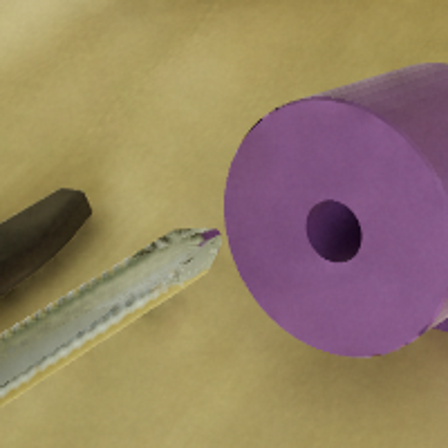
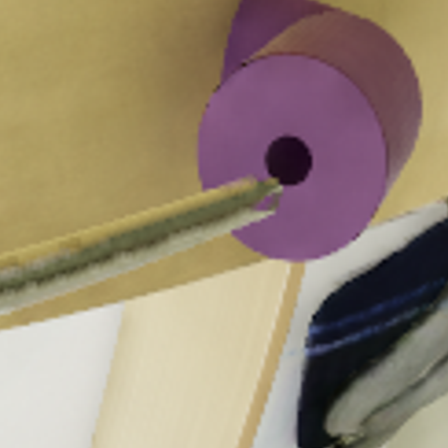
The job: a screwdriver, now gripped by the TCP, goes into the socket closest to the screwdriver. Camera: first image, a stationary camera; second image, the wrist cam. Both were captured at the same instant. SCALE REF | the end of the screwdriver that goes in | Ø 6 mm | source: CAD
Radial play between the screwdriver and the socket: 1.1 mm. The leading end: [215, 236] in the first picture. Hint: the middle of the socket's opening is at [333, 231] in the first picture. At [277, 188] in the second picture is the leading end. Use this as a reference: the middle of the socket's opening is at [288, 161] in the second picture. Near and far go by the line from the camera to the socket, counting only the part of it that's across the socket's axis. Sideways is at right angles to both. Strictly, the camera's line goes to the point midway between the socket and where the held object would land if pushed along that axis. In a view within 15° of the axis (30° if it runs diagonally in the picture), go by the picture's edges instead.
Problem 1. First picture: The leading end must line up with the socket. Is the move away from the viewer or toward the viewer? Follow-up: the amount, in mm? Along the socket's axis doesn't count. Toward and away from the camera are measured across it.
0.8 mm toward

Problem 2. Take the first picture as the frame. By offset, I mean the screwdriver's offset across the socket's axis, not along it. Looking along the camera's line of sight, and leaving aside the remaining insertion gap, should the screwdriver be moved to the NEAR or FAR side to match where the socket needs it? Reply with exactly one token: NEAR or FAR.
NEAR
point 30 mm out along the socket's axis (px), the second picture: [220, 232]
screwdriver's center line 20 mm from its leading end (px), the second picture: [202, 217]
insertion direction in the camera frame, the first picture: [0.39, -0.26, 0.89]
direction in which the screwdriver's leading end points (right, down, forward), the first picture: [0.49, -0.43, 0.76]

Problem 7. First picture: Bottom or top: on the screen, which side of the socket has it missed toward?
top
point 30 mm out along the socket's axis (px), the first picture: [180, 305]
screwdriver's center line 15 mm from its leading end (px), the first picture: [115, 298]

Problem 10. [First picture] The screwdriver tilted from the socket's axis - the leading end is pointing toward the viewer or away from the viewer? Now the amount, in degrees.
12° toward

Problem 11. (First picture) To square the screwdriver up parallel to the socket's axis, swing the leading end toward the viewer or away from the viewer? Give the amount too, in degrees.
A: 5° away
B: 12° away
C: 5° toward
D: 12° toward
B
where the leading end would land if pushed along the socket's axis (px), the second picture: [315, 145]
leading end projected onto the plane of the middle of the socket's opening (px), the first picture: [310, 195]

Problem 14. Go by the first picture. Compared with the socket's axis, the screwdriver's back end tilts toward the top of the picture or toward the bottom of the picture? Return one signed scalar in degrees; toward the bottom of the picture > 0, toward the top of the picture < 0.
+7

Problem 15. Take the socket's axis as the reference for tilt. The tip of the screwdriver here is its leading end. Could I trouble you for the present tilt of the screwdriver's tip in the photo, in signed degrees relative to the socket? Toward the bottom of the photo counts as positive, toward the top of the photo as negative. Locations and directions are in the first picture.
-7°
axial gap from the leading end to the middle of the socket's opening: 19.5 mm

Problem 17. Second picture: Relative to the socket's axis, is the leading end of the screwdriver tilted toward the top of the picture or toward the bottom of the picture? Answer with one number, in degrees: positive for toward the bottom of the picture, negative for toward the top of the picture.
+5

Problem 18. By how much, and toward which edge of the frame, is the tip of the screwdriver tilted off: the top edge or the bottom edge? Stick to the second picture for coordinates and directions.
5° toward the bottom edge
